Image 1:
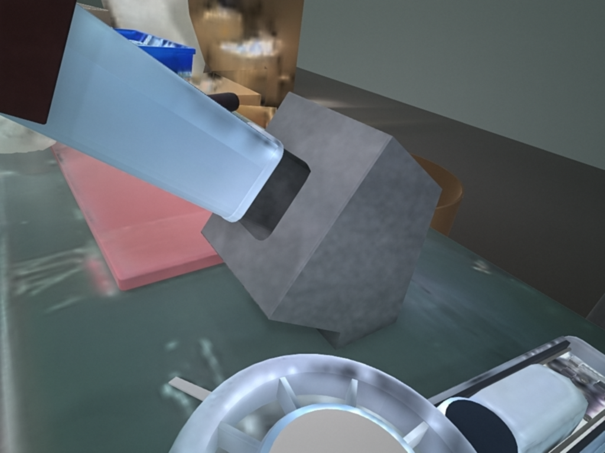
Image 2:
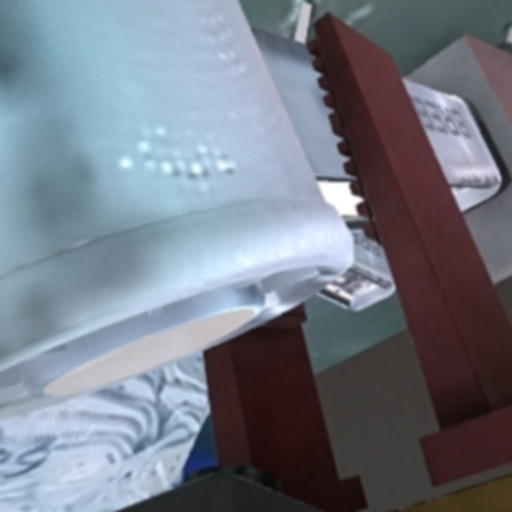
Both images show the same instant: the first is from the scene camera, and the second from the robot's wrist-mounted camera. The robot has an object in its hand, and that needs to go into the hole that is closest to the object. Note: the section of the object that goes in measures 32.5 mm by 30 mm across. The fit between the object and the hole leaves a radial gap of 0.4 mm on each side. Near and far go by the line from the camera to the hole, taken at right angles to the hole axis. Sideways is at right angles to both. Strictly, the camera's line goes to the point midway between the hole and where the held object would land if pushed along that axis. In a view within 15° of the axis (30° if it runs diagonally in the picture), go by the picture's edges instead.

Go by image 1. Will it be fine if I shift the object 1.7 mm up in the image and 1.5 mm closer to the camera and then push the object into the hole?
No. That move goes the wrong way. Swing the object's rear end 4° closer to the camera, pivoting on its leading end. Shift the object 1.7 mm down in the image and 1.5 mm closer to the camera. Then slide it straight in.
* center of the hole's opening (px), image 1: (266, 189)
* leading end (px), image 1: (244, 172)
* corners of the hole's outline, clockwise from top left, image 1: (269, 139), (314, 167), (262, 246), (226, 208)
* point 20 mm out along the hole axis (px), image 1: (226, 168)
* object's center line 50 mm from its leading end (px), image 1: (105, 91)
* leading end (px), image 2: (440, 162)
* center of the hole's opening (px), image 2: (450, 161)
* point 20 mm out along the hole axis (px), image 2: (420, 159)
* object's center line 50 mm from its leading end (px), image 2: (356, 151)
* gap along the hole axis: 11.4 mm
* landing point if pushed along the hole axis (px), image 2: (457, 163)
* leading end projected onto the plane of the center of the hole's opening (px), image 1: (266, 184)
